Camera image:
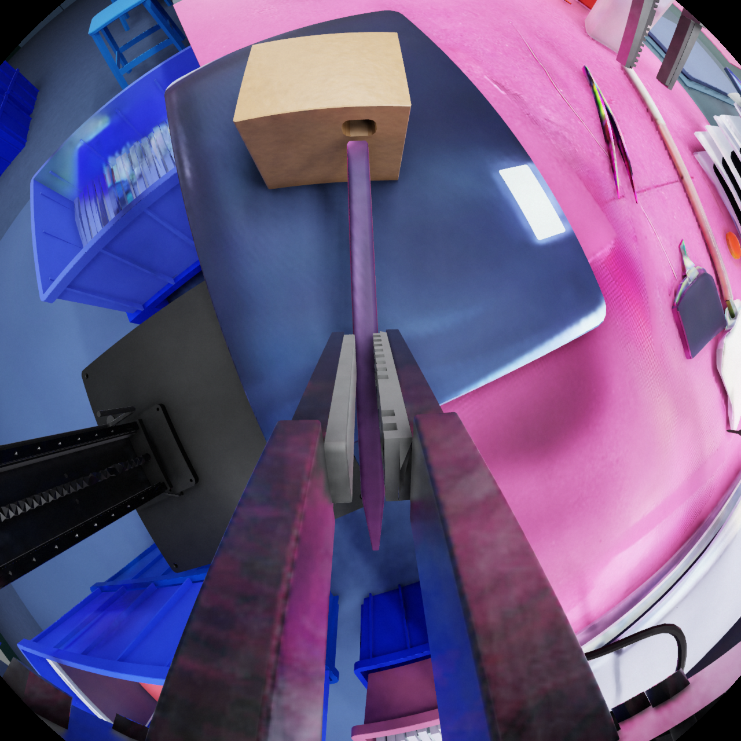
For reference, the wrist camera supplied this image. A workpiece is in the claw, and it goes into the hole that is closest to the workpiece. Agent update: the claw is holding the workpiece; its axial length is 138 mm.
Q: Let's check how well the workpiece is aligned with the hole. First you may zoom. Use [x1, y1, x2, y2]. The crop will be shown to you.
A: [310, 100, 420, 210]
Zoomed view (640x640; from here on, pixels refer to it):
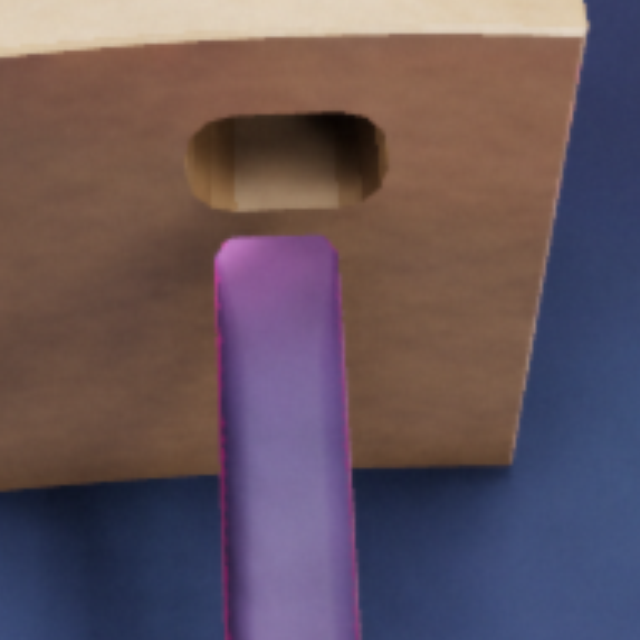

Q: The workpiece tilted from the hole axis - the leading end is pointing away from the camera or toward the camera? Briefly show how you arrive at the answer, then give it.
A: If it were straight, the workpiece would be seen about 50° from end-on
It's seen about 52° from end-on
Its tail end leans 52 - 50 = 2° away from the camera, so its leading end points toward the camera
Answer: Toward

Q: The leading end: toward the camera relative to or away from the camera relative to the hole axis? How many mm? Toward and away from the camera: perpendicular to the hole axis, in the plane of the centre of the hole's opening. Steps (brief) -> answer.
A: Leading end at [276, 240], hole at [286, 162]
Gap along the axis ≈ 5.1 mm
Pushed straight in, it lands at [273, 181]
Its miss has a component of 18.2 px away from the camera
Scale that way ≈ 10.26 px/mm
Offset = 18.2 / 10.26 = 1.8 mm
Answer: Away, 1.8 mm
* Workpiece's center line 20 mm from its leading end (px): [287, 510]
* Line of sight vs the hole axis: 48°
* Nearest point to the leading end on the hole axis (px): [290, 221]
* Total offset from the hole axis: 2.0 mm
